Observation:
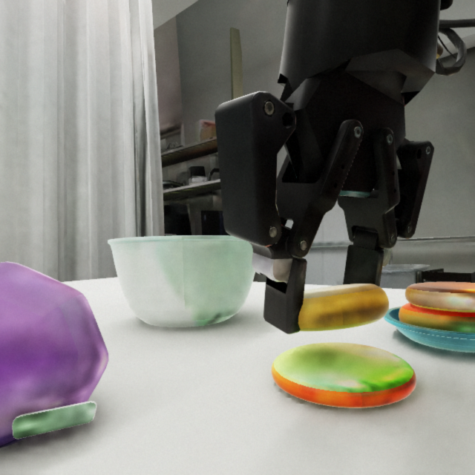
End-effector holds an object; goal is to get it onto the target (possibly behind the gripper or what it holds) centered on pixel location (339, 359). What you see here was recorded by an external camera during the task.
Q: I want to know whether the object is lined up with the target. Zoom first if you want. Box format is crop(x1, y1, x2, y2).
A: crop(215, 190, 475, 450)
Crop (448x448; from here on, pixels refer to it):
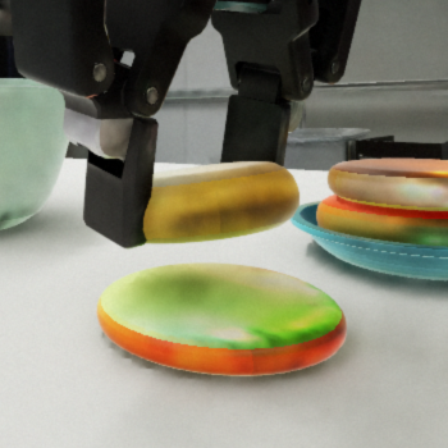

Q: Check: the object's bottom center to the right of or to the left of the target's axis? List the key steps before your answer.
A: Bottom at (198, 230), target at (215, 292)
Gap along the axis ≈ 18.3 mm
Pushed straight on, it lands at (200, 289)
Its miss has a component of 14.8 px to the left
Scale that way ≈ 3.33 px/mm
Offset = 14.8 / 3.33 = 4.4 mm
Answer: Left

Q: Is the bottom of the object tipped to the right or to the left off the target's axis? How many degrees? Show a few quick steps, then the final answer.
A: Bottom at (198, 230)
10 mm back along its center line: (192, 199)
If it were straight, that would be at (196, 199)
The difference has a component of 4.1 px to the left
At about 3.23 px/mm, that's 4.1 / 3.23 = 1.3 mm
Its top leans asin(1.3 / 10) = 7° that way, so its bottom points to the right
Answer: Right, 7°

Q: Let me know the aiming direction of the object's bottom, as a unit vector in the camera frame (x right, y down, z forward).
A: [0.12, 0.98, -0.15]
